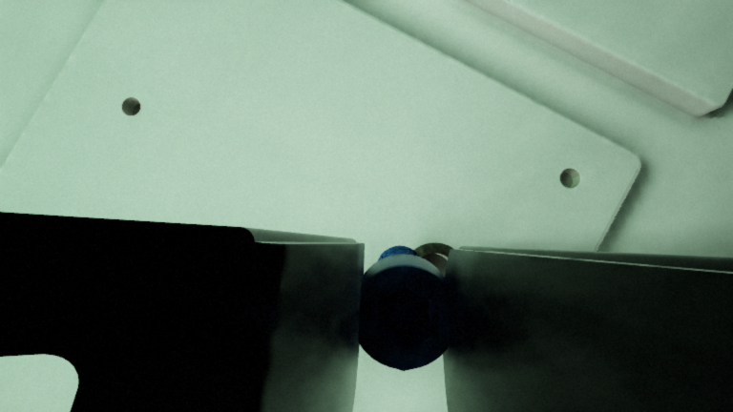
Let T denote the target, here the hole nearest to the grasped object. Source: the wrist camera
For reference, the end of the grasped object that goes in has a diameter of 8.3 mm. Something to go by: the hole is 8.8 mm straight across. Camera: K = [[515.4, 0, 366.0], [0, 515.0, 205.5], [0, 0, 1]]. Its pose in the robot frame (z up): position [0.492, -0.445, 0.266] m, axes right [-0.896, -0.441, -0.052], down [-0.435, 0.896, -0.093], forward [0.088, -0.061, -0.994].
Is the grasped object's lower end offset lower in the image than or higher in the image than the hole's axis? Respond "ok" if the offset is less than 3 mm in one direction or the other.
ok
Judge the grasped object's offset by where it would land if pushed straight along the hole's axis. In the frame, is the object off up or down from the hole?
up
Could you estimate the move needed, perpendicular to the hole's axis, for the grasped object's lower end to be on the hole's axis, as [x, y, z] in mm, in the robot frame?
[-6.8, -1.4, 0.0]
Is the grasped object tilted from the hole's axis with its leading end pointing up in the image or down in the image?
Up
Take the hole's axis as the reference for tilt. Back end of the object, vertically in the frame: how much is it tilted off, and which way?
10°, down
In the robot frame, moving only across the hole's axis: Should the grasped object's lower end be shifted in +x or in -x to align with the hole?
-x
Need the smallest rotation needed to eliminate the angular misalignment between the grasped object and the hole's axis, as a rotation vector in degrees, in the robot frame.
[9, 4, 0]
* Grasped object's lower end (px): (399, 268)
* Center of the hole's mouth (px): (435, 276)
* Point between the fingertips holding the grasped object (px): (398, 273)
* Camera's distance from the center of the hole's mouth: 9.9 cm
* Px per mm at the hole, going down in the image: 5.3
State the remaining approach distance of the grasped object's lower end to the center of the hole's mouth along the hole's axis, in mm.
Hard to tell when looking along the axis: roughly 0 to 11 mm. A look from the side would settle it.
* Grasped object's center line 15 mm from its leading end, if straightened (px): (401, 271)
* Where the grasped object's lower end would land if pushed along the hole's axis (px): (399, 267)
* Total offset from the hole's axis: 7.0 mm
